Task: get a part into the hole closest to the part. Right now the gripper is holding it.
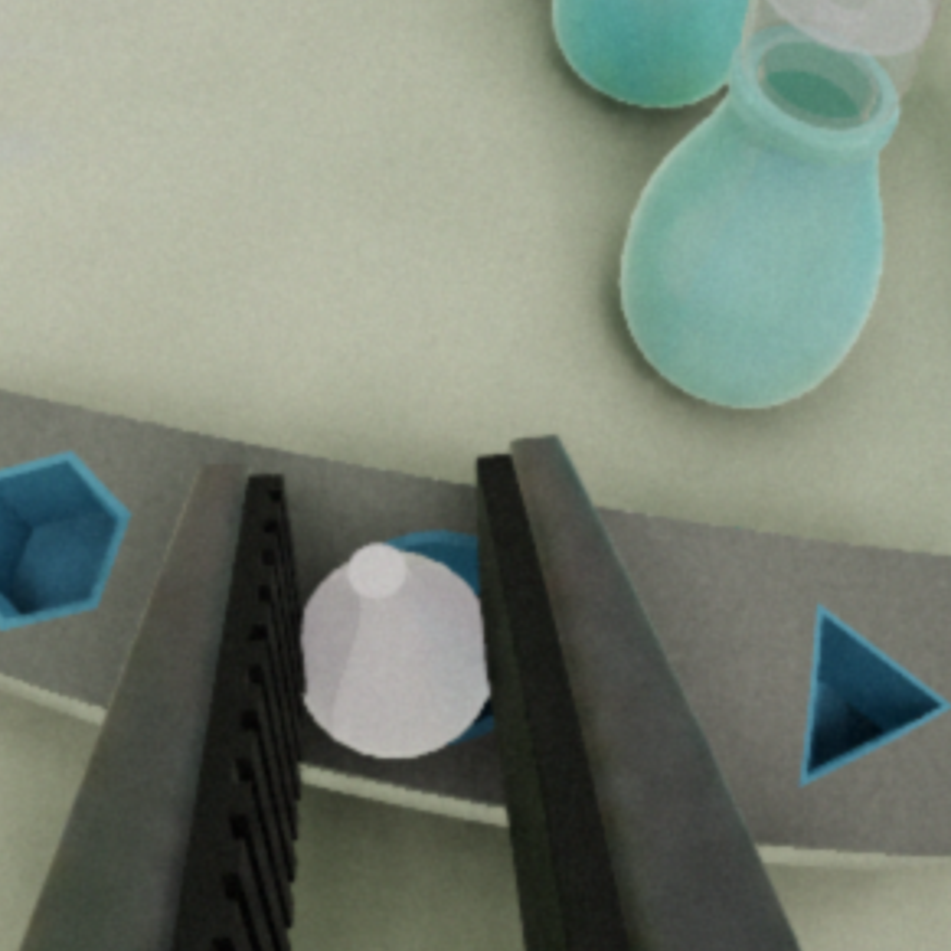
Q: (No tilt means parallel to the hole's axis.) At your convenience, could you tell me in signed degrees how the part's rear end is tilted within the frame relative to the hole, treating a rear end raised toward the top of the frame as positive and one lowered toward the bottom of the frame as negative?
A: +4°

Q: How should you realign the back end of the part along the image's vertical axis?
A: Tilt it down

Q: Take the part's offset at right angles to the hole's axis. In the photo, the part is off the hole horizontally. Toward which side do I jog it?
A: The right side

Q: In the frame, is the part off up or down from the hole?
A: down
